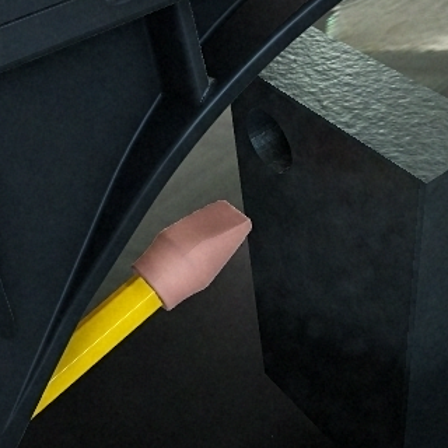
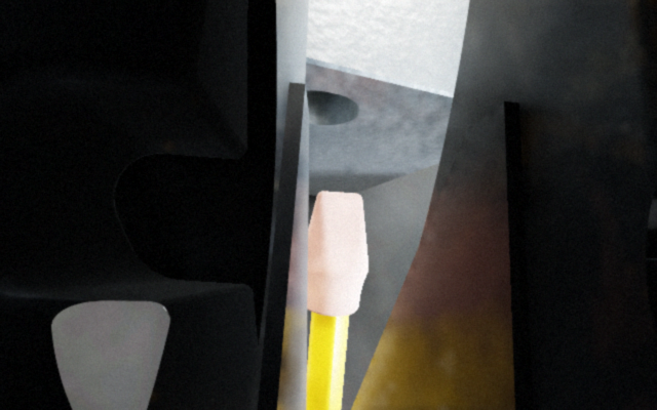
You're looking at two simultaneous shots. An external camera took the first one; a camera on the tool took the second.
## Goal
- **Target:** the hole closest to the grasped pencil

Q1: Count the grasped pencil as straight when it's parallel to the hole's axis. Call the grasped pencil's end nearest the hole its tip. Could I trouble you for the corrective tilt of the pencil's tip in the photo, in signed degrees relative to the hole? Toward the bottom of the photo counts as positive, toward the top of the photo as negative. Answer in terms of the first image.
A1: +10°

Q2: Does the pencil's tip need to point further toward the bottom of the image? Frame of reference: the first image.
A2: Yes

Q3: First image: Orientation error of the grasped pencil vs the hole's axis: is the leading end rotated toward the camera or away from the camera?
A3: toward

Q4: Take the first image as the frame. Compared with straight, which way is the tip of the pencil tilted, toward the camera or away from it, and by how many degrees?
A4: Toward the camera, 7°
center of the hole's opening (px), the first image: (268, 141)
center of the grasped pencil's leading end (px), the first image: (238, 211)
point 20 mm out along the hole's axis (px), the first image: (187, 187)
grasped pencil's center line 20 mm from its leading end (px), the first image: (161, 278)
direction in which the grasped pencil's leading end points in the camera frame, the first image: [0.75, -0.64, 0.19]
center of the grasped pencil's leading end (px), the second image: (340, 192)
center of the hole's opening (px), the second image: (319, 109)
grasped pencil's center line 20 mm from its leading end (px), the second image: (332, 290)
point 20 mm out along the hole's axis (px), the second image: (311, 219)
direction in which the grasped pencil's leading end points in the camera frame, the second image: [0.08, -0.99, -0.08]
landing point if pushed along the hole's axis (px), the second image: (343, 127)
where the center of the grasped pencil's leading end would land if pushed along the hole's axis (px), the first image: (292, 179)

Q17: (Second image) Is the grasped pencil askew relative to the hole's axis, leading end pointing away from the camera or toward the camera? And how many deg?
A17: 12 deg toward
